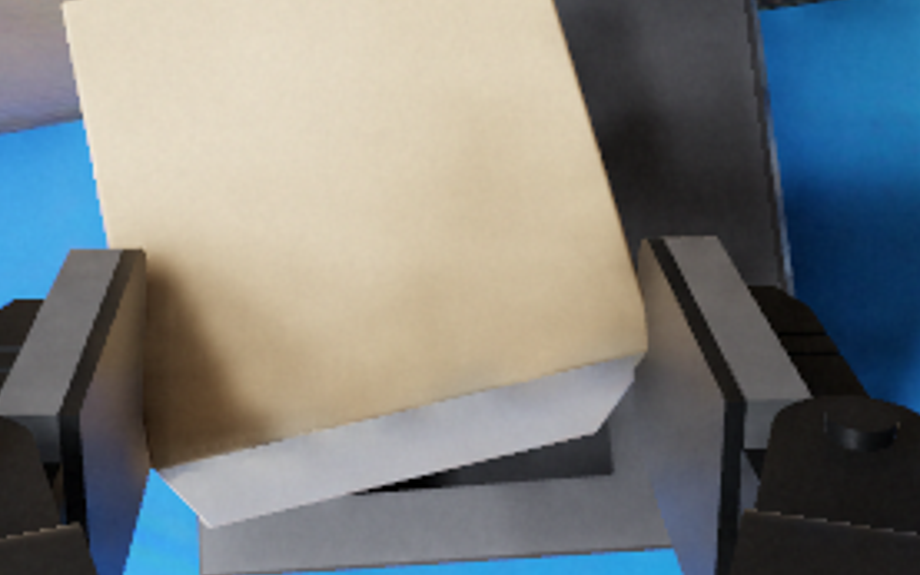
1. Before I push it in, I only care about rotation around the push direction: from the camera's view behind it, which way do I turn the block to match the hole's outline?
Clockwise
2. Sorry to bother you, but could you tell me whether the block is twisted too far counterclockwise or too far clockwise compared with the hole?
Counterclockwise
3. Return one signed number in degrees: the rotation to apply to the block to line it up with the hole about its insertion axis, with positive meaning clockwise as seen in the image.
10
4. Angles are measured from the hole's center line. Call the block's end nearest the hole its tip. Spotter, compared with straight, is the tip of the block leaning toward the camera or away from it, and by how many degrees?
Away from the camera, 12°
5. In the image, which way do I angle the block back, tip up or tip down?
Tip up
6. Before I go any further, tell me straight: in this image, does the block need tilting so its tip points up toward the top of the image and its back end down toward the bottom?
Yes
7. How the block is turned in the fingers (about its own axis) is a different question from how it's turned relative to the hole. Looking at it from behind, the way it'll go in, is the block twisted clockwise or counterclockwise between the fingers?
counterclockwise
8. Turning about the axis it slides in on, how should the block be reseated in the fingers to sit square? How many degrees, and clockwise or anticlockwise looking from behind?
13 degrees clockwise
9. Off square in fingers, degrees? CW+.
-13°
